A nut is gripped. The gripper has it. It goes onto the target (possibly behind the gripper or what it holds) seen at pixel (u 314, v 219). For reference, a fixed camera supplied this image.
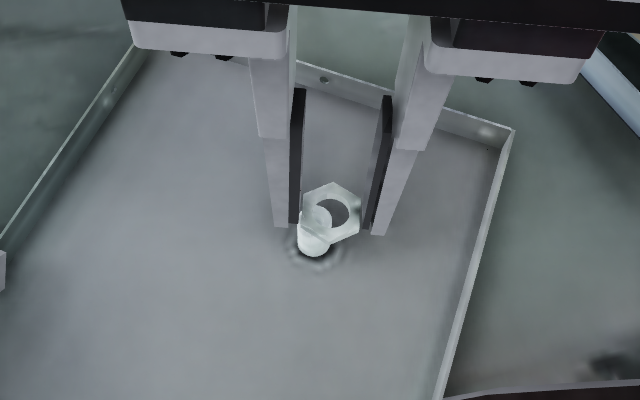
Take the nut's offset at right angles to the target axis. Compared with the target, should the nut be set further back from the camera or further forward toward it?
Further back
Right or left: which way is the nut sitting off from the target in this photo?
right
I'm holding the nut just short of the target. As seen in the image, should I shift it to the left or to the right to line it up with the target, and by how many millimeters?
To the left, 5 mm
